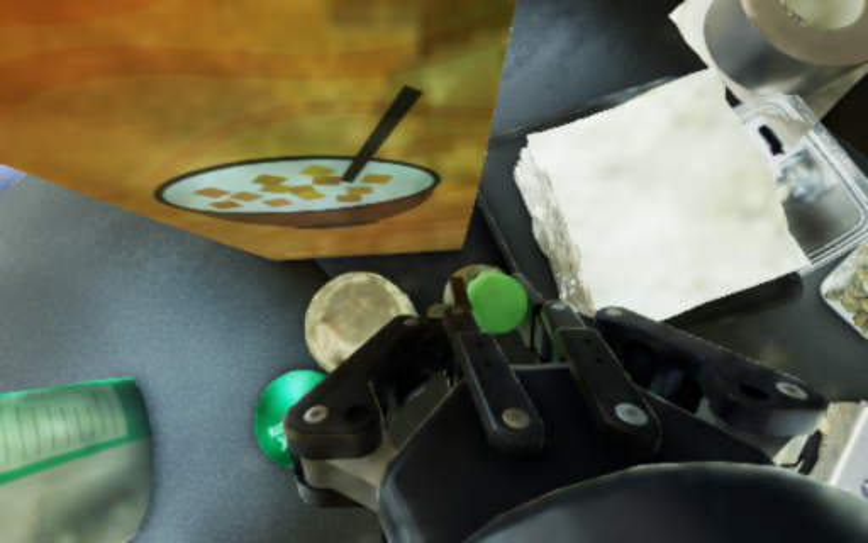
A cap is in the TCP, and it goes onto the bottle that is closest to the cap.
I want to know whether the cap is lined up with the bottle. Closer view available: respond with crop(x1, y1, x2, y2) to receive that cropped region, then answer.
crop(360, 220, 530, 390)
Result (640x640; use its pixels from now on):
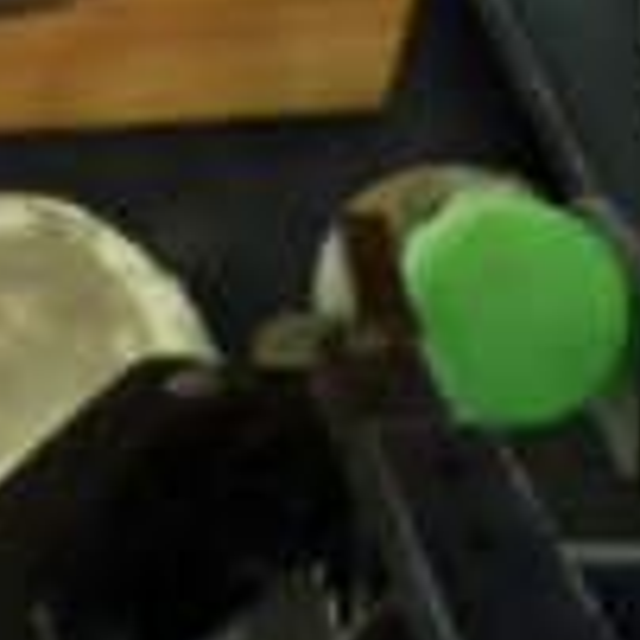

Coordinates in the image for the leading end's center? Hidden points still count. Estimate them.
(493, 299)

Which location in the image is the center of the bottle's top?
(492, 250)

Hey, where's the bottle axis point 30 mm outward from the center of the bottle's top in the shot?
(530, 217)

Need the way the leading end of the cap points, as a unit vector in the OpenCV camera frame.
[-0.02, -0.04, 1.00]

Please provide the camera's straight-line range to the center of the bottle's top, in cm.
16.3 cm

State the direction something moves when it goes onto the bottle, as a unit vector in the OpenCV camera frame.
[0.04, 0.17, 0.99]

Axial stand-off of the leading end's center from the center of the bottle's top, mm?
Unclear when looking along the axis: about 0 to 16 mm. A look from the side would help.

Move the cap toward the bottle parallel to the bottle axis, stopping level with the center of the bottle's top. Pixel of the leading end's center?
(489, 302)

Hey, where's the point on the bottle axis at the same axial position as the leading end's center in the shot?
(495, 247)

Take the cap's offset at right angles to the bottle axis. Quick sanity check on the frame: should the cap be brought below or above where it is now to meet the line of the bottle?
Above

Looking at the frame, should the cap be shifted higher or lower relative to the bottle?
Higher

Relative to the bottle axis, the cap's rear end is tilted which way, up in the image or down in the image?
down
